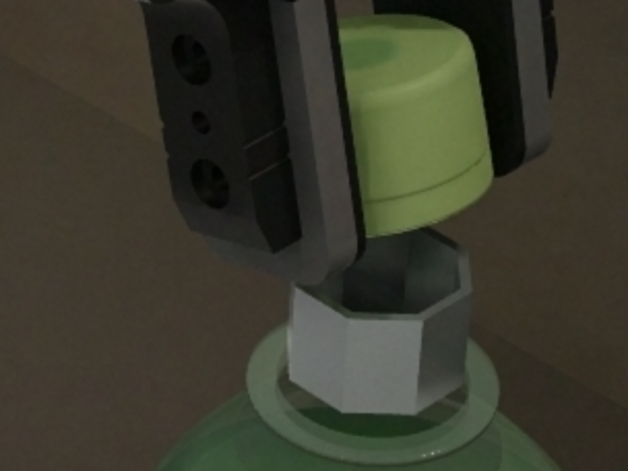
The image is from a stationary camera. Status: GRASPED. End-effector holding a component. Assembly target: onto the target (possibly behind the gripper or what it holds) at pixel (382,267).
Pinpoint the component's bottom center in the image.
[376, 188]
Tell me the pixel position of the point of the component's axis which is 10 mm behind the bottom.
[365, 114]
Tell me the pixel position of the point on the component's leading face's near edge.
[367, 237]
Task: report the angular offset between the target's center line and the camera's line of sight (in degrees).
54.2
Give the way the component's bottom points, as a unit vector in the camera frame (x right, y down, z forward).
[0.17, 0.91, 0.38]
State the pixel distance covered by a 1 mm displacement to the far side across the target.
4.6
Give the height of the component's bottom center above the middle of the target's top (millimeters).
14
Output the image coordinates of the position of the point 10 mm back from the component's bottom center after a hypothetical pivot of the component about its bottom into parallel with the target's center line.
[381, 121]
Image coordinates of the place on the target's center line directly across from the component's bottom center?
[389, 177]
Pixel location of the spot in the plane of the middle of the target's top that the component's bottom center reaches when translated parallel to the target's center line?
[369, 278]
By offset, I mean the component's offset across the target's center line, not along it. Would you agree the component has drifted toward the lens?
Yes
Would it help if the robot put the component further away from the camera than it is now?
Yes
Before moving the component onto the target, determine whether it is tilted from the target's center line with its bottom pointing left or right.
right
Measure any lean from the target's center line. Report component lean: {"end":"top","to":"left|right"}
{"end":"top","to":"left"}
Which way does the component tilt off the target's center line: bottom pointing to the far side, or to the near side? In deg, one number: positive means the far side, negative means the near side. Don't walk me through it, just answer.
-10.9
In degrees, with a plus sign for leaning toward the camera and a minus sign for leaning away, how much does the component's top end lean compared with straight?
-10.9°
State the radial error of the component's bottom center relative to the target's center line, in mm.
3
